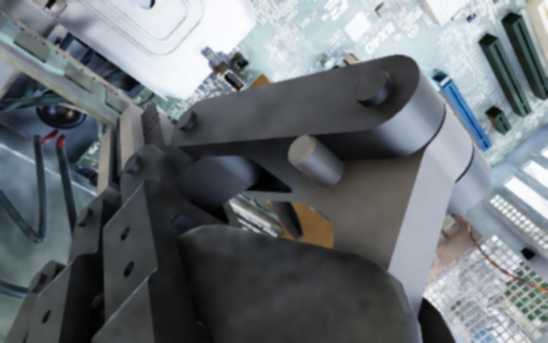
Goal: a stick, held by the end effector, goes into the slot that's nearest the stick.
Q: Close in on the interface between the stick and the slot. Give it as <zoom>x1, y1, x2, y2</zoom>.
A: <zoom>30, 0, 330, 300</zoom>
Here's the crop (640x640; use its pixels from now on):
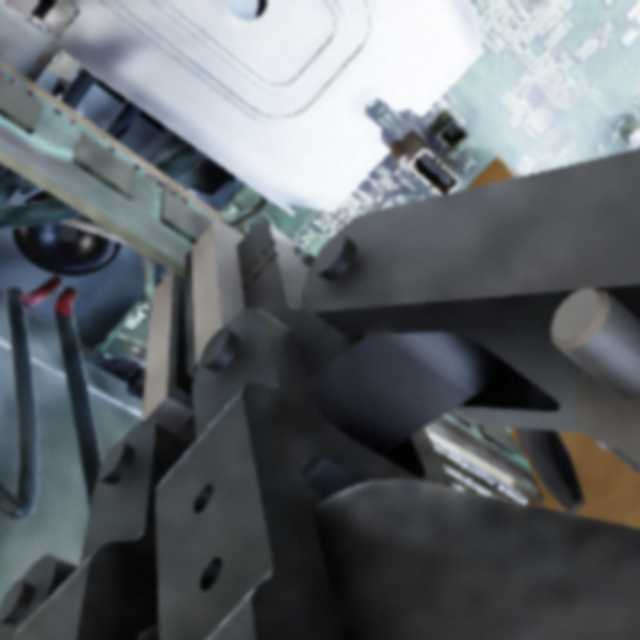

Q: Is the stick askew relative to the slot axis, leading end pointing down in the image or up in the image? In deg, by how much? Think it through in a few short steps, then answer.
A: Leading end at x=520, y=453
50 mm back along its center line: x=333, y=330
If it were straight, that would be at x=336, y=332
The difference has a component of 0.1 px up in the image
At about 5.73 px/mm, that's 0.1 / 5.73 = 0.0 mm
Its tail end leans asin(0.0 / 50) = 0° that way
Answer: 0°

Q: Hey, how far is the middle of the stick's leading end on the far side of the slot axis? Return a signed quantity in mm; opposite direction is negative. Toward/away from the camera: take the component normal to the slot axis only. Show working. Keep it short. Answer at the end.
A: Leading end at x=520, y=453, slot at x=544, y=448
Gap along the axis ≈ 2.6 mm
Pushed straight in, it lands at x=528, y=459
Its miss has a component of 8.1 px away from the camera
Scale that way ≈ 3.15 px/mm
Offset = 8.1 / 3.15 = 2.6 mm
Answer: 2.6

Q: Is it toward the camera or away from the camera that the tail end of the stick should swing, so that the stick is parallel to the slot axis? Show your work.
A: Leading end at x=520, y=453
50 mm back along its center line: x=333, y=330
If it were straight, that would be at x=336, y=332
The difference has a component of 4.0 px away from the camera
At about 2.56 px/mm, that's 4.0 / 2.56 = 1.6 mm
Its tail end leans asin(1.6 / 50) = 2° that way, so its leading end points toward the camera
Answer: Toward

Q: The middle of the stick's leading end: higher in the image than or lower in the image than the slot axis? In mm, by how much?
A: Lower, 3.8 mm

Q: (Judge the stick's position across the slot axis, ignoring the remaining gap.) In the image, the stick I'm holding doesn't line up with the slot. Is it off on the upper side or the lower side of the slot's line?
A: lower

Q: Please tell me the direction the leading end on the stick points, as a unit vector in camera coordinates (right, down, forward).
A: [0.65, 0.49, 0.57]

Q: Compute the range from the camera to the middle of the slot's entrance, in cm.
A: 18.9 cm

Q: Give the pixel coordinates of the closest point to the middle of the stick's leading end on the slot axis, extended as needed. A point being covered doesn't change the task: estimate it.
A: x=536, y=443

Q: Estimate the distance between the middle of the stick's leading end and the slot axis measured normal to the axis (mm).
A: 4.6 mm
